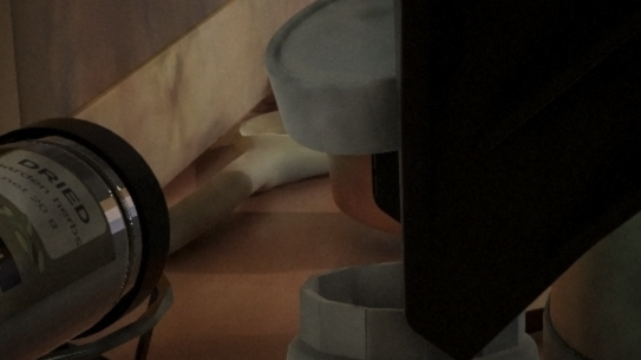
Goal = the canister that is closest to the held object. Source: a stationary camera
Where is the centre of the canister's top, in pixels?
(412, 285)
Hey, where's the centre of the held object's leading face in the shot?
(414, 89)
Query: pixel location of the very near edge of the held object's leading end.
(423, 145)
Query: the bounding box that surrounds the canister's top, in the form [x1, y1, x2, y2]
[301, 261, 524, 311]
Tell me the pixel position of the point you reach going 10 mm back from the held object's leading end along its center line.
(396, 32)
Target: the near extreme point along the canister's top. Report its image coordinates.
(412, 311)
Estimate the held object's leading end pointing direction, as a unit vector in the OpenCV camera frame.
[0.26, 0.86, 0.44]
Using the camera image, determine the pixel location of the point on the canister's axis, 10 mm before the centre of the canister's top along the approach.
(412, 224)
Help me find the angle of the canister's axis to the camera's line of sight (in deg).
77°
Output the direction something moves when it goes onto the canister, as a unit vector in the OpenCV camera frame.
[0.00, 0.98, 0.21]
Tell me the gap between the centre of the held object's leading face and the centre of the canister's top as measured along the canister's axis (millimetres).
33.1 mm
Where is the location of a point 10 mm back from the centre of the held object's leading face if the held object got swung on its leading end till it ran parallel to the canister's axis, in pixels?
(413, 25)
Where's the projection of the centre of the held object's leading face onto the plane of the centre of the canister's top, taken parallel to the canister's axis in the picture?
(414, 299)
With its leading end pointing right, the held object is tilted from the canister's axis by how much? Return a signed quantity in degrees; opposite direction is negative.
15
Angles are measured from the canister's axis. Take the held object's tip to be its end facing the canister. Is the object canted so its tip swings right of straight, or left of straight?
Right
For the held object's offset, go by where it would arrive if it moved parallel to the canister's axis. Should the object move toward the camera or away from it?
away
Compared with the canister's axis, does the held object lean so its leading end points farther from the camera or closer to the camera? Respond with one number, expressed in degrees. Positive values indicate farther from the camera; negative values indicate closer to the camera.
15
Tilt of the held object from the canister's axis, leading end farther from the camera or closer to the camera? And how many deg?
Farther, 15°
